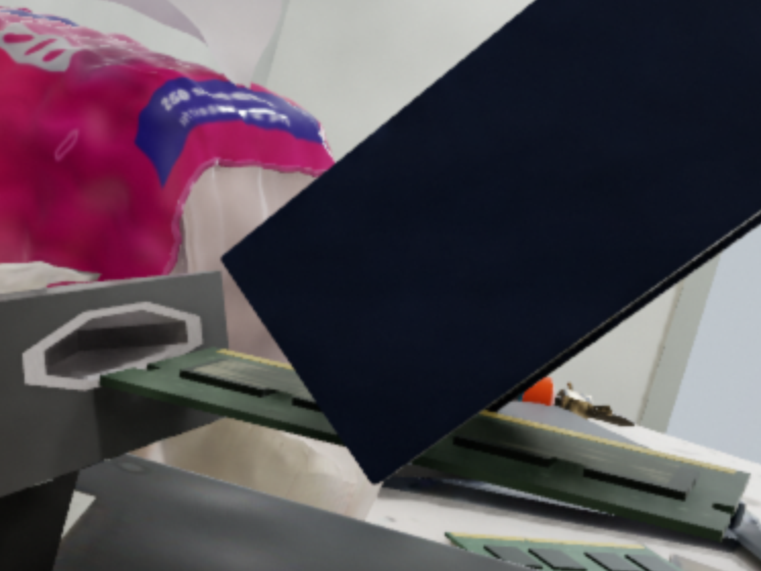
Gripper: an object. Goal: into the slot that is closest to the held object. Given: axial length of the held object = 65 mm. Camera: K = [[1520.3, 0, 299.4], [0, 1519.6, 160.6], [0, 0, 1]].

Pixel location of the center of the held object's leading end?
(160, 364)

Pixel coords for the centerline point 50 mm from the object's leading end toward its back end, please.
(588, 468)

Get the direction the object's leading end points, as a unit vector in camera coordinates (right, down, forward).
[-0.92, -0.17, 0.36]

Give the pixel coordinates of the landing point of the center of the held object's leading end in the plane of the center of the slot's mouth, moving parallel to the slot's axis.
(152, 365)

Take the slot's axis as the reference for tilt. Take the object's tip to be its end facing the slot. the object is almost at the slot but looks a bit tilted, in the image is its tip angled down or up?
its tip is angled up.

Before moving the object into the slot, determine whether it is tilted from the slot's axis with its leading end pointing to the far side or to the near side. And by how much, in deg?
Near side, 2 degrees

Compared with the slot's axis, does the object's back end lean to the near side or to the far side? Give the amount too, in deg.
Far side, 2 degrees

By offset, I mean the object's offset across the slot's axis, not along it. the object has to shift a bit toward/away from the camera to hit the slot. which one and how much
toward, 7 mm

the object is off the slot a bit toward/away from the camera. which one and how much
away, 7 mm
